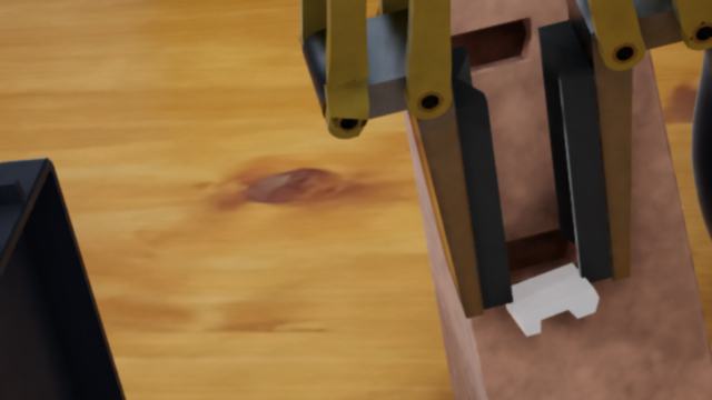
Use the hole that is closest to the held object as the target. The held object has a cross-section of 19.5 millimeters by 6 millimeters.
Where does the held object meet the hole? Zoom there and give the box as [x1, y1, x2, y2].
[470, 200, 660, 390]
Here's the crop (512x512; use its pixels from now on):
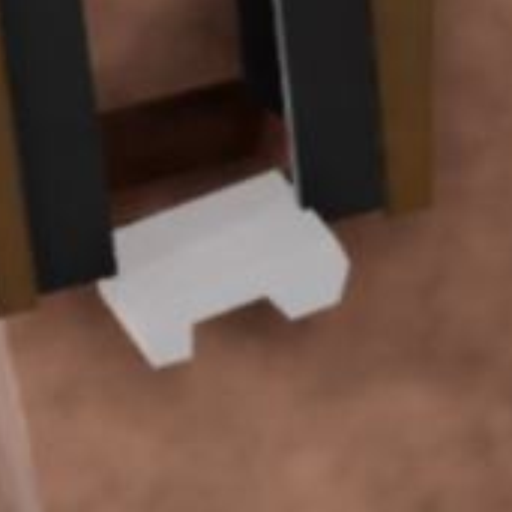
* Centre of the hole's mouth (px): (173, 151)
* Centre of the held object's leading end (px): (192, 233)
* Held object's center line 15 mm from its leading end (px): (229, 280)
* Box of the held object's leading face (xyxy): [89, 174, 289, 292]
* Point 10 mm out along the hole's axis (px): (195, 171)
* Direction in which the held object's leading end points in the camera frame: [-0.16, -0.25, 0.96]
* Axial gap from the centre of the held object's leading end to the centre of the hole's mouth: 10.2 mm
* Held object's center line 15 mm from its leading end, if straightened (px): (225, 266)
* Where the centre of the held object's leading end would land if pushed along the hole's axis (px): (170, 212)
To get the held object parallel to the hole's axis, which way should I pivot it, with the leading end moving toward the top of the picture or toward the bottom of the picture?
Down
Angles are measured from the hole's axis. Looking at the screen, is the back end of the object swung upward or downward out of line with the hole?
downward
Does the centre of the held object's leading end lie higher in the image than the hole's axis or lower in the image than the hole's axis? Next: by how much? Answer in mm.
5.7 mm lower
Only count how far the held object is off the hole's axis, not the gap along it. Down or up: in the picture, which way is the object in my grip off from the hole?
down
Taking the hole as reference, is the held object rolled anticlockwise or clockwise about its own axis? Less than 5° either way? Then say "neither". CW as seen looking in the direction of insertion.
Anticlockwise
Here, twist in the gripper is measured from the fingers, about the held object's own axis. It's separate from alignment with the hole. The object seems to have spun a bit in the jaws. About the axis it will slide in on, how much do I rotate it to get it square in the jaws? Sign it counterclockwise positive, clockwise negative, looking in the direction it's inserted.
-6°
